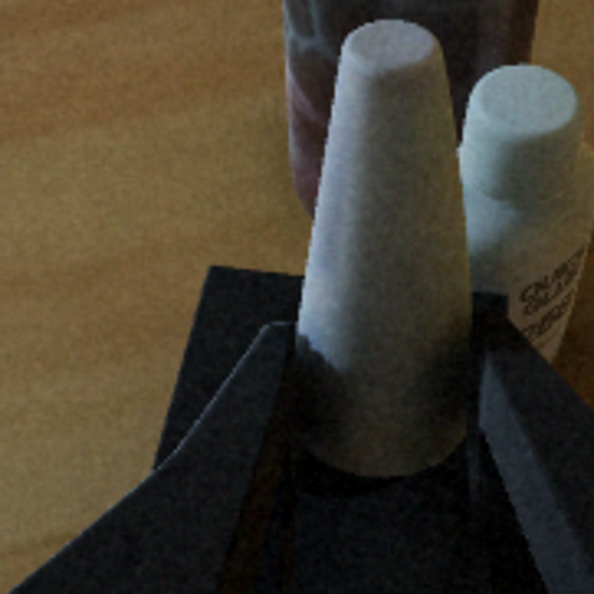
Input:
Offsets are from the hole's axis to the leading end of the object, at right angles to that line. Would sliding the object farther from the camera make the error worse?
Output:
No

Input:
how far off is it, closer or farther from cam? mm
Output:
closer, 3.0 mm

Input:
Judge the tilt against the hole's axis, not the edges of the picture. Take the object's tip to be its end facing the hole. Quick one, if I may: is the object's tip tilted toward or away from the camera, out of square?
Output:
Toward

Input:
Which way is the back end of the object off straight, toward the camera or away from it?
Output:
Away from the camera, by 4°.

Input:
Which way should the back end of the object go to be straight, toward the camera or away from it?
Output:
Toward the camera, by 4°.

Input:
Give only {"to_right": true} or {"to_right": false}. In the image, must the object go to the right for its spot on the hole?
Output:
{"to_right": false}

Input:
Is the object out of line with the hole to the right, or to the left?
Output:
right

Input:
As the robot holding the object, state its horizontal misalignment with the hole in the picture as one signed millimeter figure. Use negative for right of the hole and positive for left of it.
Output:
-5.2 mm
